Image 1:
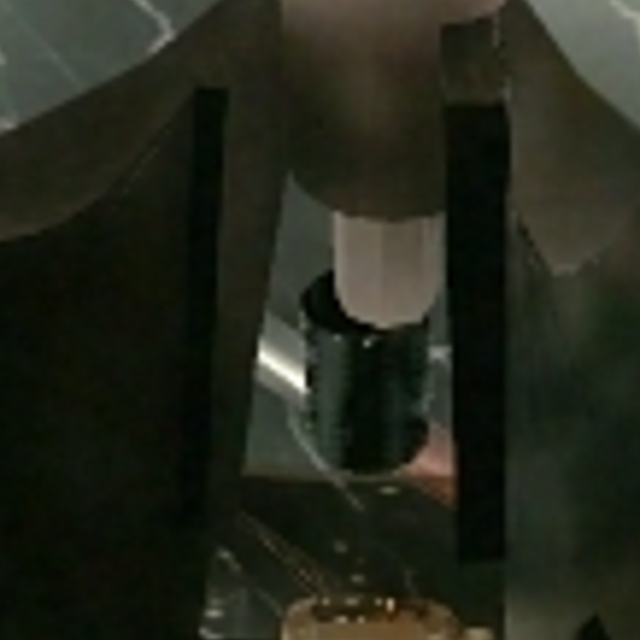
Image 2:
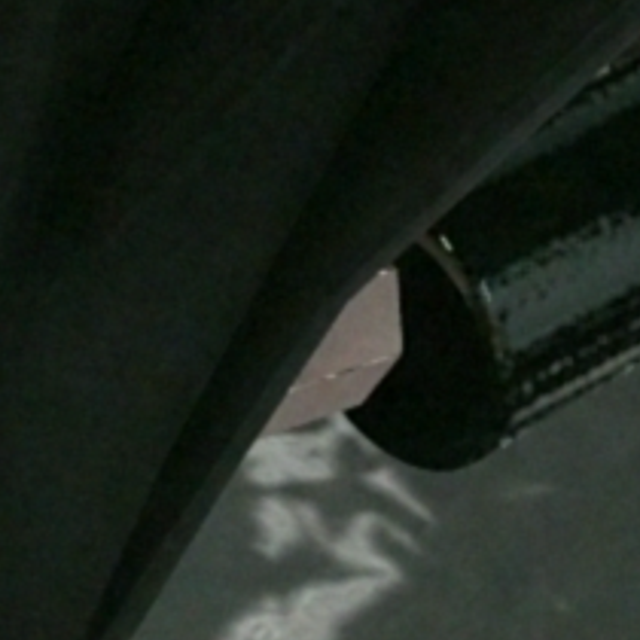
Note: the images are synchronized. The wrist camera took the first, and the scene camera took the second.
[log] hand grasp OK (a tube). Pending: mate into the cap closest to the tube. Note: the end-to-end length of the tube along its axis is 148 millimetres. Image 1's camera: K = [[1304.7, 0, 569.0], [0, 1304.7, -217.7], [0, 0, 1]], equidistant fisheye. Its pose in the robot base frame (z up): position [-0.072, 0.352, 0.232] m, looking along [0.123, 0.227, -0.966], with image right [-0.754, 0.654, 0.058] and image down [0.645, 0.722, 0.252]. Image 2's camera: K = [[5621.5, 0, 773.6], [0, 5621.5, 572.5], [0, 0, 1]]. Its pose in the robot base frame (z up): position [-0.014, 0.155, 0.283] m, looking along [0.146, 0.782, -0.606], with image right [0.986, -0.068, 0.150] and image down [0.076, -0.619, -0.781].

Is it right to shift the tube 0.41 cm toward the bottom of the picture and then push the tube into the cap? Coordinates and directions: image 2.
No. Swing the tube's tail end 7 degrees toward the bottom of the picture and 7 degrees away from the viewer, pivoting on its leading end. Then make that move, and guide it straight in.
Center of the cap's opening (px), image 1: x=366, y=300
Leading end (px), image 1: x=386, y=291
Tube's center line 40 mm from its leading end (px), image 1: x=387, y=40
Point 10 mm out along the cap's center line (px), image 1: x=366, y=238
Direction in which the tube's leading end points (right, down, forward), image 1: [-0.08, 0.91, 0.40]
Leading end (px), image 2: x=320, y=296
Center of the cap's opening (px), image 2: x=395, y=336
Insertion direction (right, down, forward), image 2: [0.65, -0.40, 0.65]
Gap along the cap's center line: 0.37 cm
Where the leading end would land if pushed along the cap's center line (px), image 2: x=365, y=272
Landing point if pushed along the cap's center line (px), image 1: x=386, y=314
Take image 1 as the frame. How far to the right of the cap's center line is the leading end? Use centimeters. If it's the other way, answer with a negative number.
0.26
